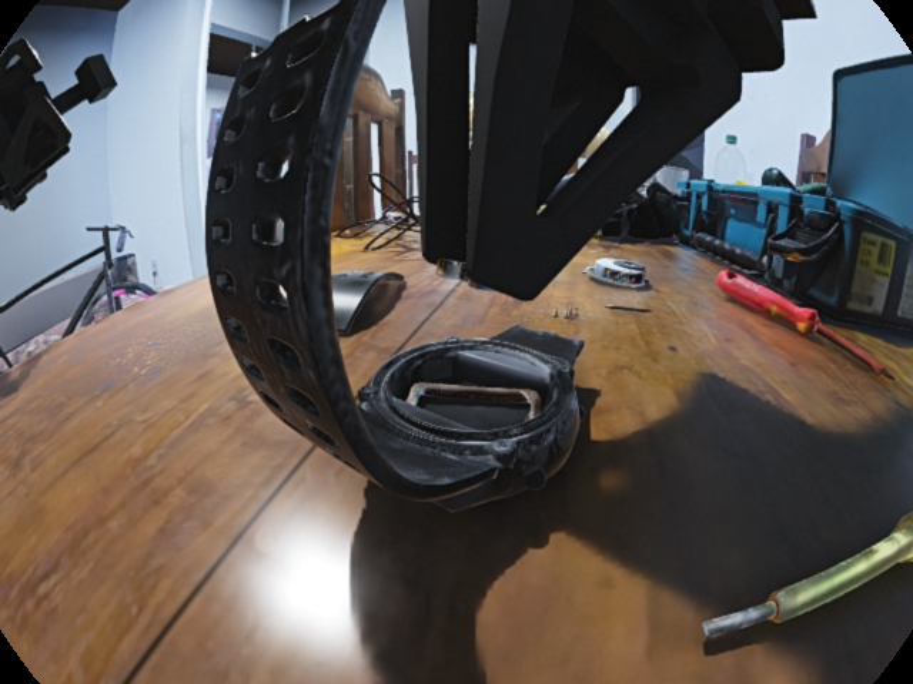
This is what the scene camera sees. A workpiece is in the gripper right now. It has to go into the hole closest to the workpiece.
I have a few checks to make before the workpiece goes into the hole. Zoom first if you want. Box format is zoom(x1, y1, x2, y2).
zoom(280, 180, 650, 550)
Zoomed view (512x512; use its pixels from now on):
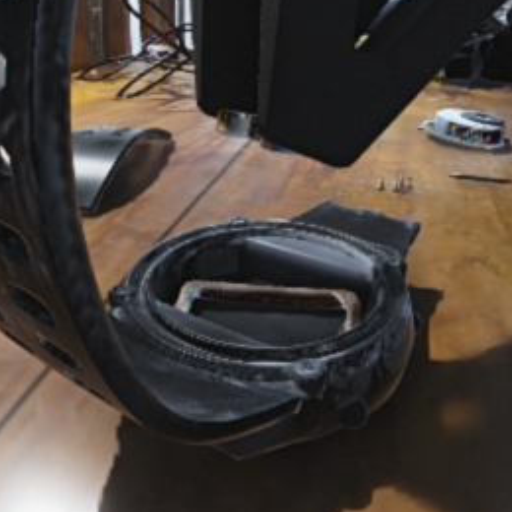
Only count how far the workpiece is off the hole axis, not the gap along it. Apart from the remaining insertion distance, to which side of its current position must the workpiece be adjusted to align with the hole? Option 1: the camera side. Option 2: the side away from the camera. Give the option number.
1
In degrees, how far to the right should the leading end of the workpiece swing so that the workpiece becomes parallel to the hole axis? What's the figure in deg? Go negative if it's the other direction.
11
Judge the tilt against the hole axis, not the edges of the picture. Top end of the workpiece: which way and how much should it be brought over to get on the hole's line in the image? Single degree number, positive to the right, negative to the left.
-11°
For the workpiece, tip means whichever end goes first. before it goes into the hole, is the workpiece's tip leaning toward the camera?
yes
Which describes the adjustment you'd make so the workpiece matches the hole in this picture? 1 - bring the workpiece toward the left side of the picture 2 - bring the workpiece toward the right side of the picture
1
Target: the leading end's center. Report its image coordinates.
[278, 146]
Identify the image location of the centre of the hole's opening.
[266, 277]
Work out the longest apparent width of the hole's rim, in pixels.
228
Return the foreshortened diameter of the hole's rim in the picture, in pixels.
117
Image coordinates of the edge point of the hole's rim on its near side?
[263, 347]
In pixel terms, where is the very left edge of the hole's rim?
[153, 273]
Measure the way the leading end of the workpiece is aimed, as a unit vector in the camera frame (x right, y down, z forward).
[-0.20, 0.95, 0.25]
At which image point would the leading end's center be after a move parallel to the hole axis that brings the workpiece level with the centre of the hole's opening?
[274, 273]
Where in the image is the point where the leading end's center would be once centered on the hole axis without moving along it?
[268, 148]
